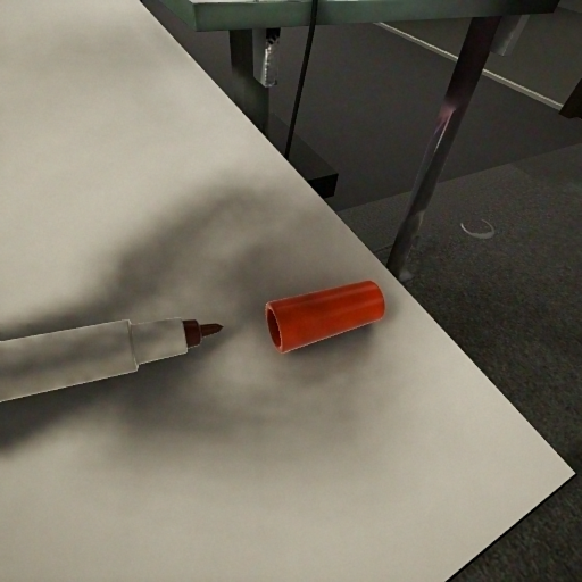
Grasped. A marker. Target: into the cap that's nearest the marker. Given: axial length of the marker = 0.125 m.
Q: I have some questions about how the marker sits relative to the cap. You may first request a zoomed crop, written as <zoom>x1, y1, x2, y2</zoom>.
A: <zoom>110, 200, 310, 400</zoom>
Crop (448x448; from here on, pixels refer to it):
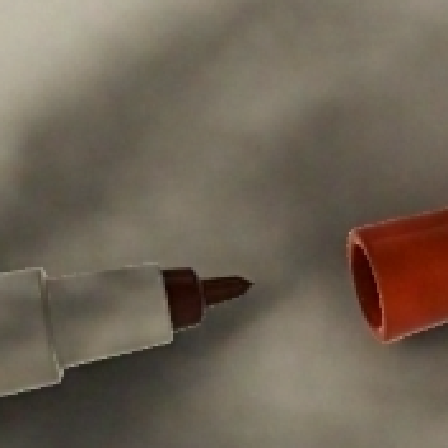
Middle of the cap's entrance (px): x=365, y=286
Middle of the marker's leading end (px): x=254, y=283
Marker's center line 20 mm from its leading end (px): x=102, y=313
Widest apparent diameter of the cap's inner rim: 87 px
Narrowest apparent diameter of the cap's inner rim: 19 px
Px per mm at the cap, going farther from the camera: 1.6
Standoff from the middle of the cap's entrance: 14.1 mm
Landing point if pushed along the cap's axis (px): x=350, y=257
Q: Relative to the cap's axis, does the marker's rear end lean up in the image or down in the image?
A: Up
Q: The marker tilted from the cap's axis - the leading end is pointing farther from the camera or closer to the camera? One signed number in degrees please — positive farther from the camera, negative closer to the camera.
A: 4
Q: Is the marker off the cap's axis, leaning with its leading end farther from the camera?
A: Yes
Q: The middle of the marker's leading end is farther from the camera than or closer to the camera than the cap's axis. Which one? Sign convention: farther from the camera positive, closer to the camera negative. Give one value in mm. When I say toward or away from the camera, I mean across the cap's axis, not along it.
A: 5.0
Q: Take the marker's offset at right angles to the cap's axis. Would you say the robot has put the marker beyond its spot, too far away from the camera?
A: Yes
